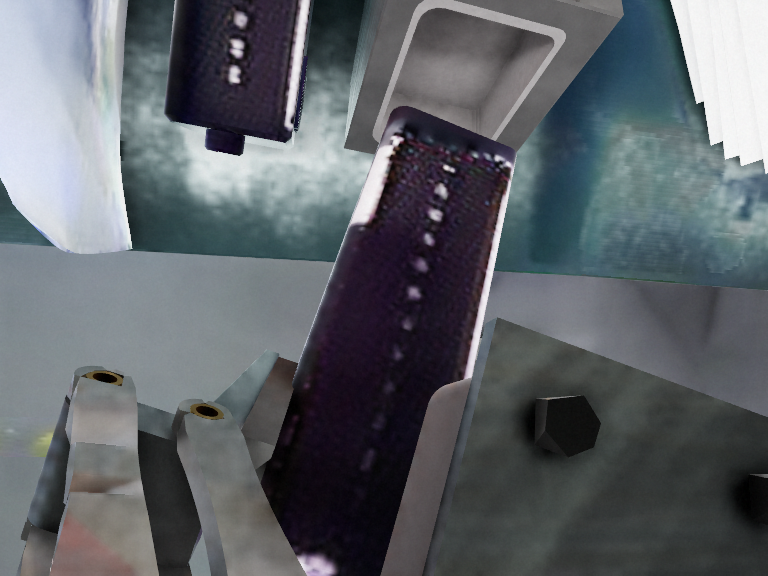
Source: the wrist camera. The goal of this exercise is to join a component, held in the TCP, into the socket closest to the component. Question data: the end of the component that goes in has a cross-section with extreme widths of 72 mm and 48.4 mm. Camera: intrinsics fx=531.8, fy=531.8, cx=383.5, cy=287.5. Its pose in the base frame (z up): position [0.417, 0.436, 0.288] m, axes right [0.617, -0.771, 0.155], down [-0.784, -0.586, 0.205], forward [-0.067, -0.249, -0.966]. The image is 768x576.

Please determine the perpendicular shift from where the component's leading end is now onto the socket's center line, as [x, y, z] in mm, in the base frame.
[12.1, 1.8, 17.4]
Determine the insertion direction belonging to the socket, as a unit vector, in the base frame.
[0.74, 0.39, -0.55]
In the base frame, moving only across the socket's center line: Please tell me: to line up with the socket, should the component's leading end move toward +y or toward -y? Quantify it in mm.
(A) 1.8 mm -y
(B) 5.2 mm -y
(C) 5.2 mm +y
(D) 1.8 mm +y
D
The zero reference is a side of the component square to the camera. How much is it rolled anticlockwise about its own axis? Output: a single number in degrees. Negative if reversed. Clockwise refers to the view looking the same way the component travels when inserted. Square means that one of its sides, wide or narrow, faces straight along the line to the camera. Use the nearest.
-8
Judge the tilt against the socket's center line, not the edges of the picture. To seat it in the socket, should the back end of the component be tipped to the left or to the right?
right
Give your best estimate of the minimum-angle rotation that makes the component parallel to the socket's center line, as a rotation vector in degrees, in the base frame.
[7, 1, 10]
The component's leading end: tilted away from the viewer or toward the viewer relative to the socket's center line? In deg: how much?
away, 6 deg
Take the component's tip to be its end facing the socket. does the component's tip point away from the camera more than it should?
yes
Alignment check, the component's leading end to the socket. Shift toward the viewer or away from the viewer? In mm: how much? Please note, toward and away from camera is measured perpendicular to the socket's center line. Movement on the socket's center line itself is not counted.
toward, 18.5 mm
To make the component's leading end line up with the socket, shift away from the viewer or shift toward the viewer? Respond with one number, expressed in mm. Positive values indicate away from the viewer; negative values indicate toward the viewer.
-18.5
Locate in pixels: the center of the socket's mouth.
[455, 94]
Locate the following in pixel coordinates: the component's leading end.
[427, 179]
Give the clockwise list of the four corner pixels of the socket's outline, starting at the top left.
[424, 2], [559, 38], [477, 159], [376, 138]
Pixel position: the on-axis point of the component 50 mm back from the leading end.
[397, 281]
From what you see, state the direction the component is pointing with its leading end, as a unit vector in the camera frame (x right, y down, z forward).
[0.26, -0.85, 0.45]
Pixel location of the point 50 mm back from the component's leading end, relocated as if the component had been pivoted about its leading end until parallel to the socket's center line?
[423, 290]
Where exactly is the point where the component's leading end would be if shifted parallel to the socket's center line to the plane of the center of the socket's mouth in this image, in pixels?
[429, 125]
